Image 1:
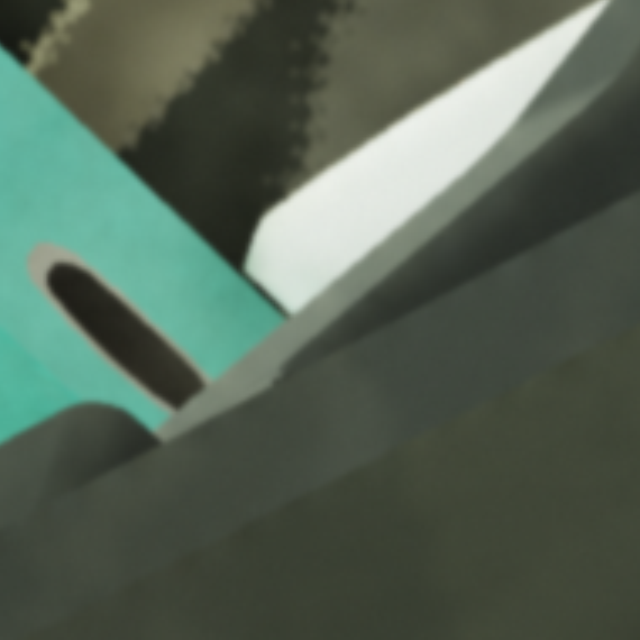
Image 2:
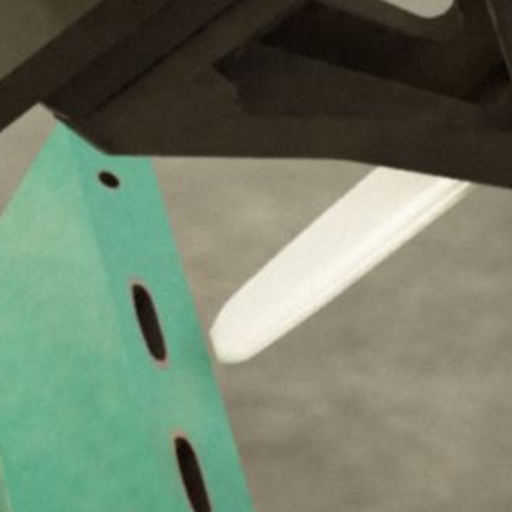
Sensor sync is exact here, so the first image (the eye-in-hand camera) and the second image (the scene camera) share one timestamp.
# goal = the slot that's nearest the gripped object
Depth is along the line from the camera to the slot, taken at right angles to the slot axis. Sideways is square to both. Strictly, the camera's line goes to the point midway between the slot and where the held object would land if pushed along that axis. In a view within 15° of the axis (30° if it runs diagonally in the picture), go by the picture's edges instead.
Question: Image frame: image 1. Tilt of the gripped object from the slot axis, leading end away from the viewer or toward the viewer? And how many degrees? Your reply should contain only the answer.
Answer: toward, 14 degrees

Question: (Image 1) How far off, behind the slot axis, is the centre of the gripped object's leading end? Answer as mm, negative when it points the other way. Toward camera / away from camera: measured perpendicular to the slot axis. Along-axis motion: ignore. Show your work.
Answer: Image 1: leading end at [273, 296], slot at [131, 343]
Image 2: leading end at [214, 348], slot at [148, 322]
Let g be the gap along the axis, d the offset away from image 1's camera, and s the offset downward in image 1
s ≈ -1.5 mm
In image 1 it looks 9.7 mm out along the axis: 0.59 g + 0.8 d = 9.7
In image 2 it looks 2.1 mm out along the axis: 0.82 g - 0.11 d - 0.56 s = 2.1
Solving: g = 2.9 mm, d = 10.0 mm
=> +10.0

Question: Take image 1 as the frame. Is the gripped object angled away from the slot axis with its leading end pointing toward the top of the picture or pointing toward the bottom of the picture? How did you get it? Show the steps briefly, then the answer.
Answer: Leading end at [273, 296]
10 mm back along its center line: [382, 235]
If it were straight, that would be at [369, 280]
The difference has a component of 42.8 px toward the top of the picture
At about 15.29 px/mm, that's 42.8 / 15.29 = 2.8 mm
Its rear end leans asin(2.8 / 10) = 16° that way, so its leading end points toward the bottom of the picture
=> down

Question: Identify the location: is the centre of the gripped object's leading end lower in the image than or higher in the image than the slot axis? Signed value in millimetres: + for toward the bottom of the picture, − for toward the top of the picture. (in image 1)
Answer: -1.5

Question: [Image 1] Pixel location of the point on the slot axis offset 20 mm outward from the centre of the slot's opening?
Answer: [325, 311]

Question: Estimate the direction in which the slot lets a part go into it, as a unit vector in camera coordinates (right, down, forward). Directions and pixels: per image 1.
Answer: [-0.73, 0.23, 0.64]

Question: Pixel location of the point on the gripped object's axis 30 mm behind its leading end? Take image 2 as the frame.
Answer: [369, 224]

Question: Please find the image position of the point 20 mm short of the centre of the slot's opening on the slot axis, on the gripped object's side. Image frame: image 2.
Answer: [212, 226]

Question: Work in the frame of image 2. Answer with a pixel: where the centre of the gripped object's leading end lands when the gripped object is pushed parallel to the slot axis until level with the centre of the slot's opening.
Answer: [204, 362]

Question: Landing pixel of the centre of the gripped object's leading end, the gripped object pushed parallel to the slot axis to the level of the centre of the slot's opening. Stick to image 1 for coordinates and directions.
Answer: [246, 301]
